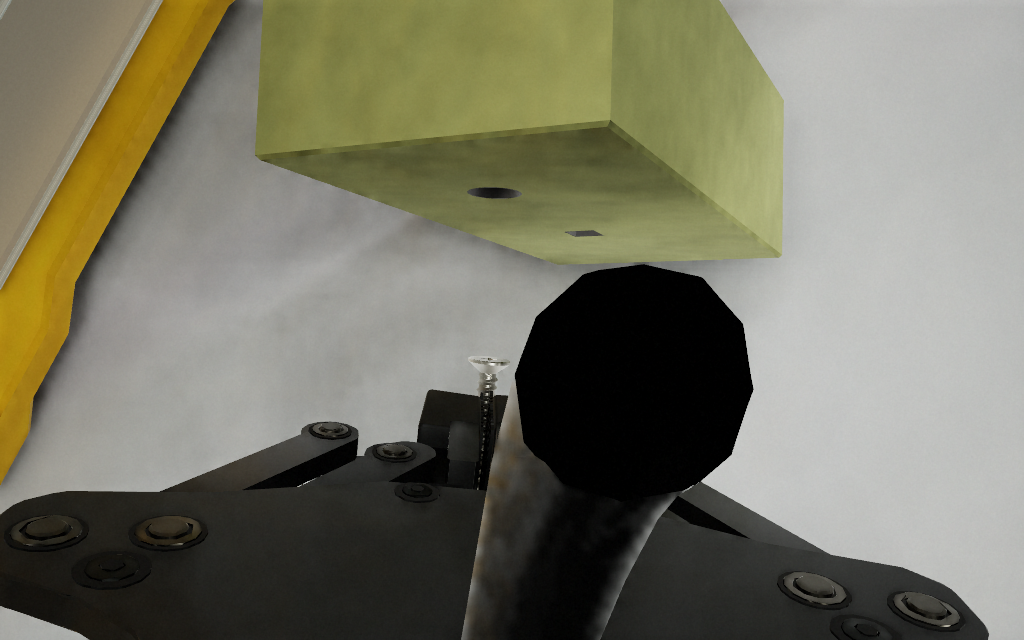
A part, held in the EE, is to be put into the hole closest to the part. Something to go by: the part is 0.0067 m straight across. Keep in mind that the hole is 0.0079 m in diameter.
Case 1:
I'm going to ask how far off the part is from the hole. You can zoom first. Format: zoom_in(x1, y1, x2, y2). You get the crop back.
zoom_in(340, 120, 680, 460)
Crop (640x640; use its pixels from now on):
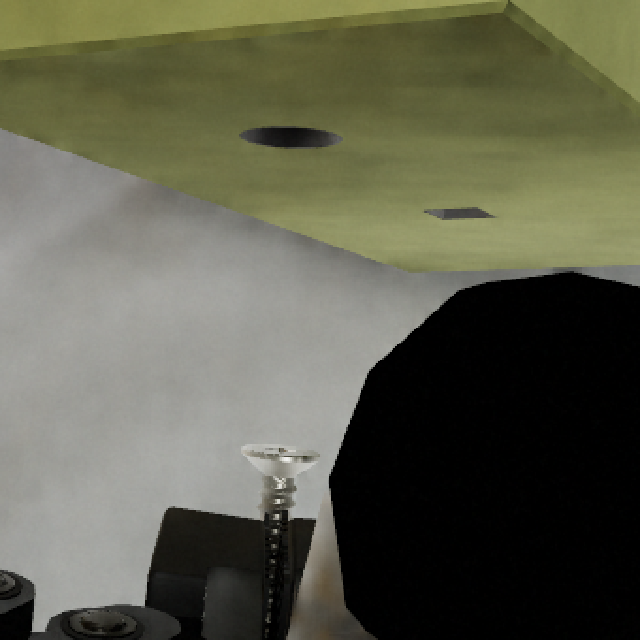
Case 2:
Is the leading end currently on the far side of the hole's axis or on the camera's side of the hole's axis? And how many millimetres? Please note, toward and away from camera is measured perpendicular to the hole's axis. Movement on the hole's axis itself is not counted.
far side, 2.2 mm
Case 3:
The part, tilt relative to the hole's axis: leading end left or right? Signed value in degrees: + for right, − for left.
3.7
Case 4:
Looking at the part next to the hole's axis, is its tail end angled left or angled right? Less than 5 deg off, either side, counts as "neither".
neither
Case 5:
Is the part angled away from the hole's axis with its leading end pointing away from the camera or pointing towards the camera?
towards
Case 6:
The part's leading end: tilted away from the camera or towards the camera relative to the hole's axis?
towards
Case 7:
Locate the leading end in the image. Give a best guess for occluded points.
x=281, y=449
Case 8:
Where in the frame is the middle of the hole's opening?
x=290, y=137
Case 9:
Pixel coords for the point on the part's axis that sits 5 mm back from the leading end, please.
x=275, y=508
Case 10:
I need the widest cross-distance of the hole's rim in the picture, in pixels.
95 px
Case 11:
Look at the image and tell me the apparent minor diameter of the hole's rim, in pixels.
20 px
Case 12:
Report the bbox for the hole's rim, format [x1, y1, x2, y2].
[243, 127, 338, 147]
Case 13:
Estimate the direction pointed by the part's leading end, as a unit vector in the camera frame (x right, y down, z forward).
[0.10, -0.99, -0.09]
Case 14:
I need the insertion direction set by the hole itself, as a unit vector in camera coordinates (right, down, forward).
[0.03, -1.00, 0.08]
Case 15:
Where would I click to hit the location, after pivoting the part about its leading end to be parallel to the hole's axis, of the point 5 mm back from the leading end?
x=279, y=509
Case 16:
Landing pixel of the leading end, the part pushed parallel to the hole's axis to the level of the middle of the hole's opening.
x=292, y=143
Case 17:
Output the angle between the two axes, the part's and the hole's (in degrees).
10.4 deg
